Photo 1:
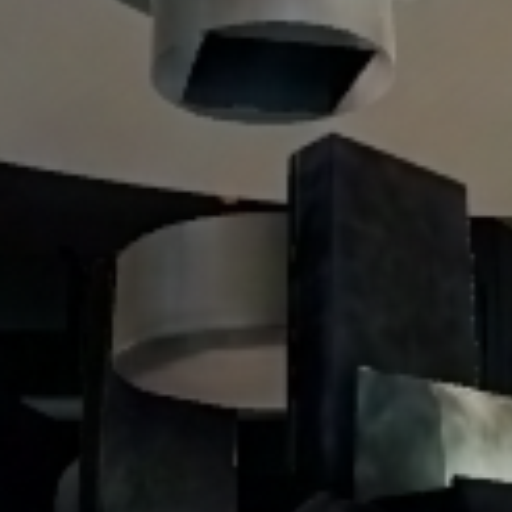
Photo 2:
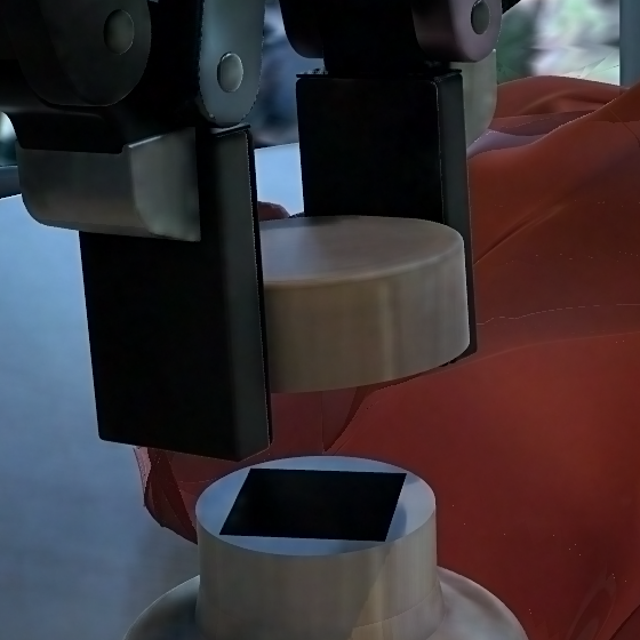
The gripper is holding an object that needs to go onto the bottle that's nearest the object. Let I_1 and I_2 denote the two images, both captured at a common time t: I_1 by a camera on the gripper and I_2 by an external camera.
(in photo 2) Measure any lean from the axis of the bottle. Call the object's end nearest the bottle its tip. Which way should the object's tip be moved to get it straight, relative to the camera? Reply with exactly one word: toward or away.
away

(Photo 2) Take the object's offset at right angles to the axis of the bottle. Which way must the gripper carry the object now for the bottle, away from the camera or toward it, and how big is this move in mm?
Away from the camera, 7.4 mm.

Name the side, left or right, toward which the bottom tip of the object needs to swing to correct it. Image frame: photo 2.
left

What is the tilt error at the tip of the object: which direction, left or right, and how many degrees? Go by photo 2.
Right, 2°

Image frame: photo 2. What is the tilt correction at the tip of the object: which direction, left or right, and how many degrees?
Left, 2°
